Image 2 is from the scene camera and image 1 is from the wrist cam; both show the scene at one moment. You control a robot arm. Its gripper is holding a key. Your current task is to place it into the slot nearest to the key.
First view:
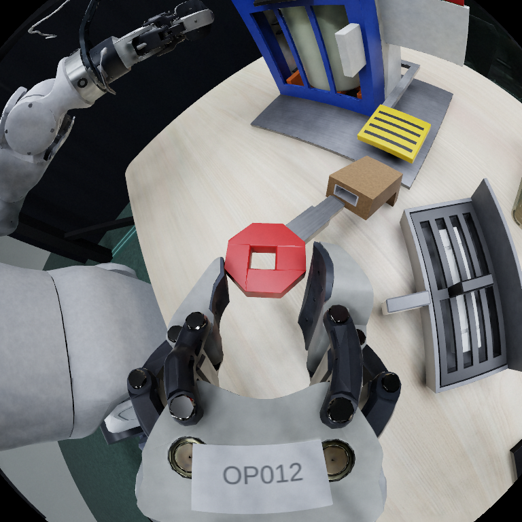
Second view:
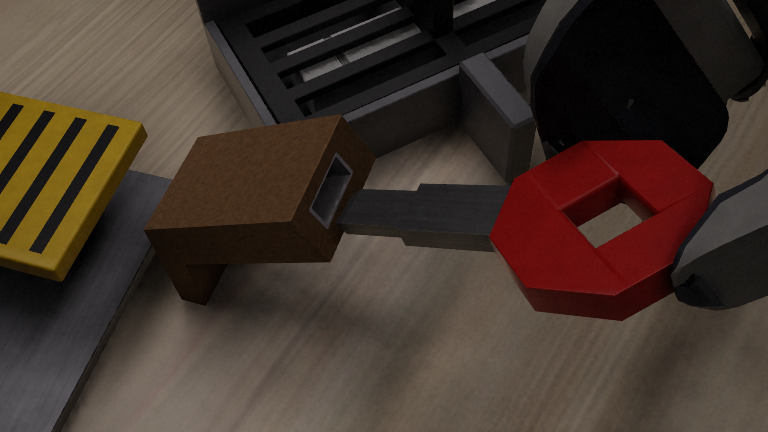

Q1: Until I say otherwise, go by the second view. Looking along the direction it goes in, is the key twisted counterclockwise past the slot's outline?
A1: No.
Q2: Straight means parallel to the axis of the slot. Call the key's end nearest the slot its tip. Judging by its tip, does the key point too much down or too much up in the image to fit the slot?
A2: up
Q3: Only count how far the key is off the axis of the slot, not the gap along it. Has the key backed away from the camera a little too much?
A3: Yes
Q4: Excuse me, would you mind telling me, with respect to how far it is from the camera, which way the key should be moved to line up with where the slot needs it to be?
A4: Nearer the camera
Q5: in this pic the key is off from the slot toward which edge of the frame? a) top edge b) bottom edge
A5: b
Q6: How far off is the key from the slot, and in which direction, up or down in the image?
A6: 5.3 mm down
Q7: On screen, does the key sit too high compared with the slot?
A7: No
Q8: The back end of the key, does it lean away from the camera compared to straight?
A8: Yes
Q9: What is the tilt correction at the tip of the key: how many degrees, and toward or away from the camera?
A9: 5° away from the camera
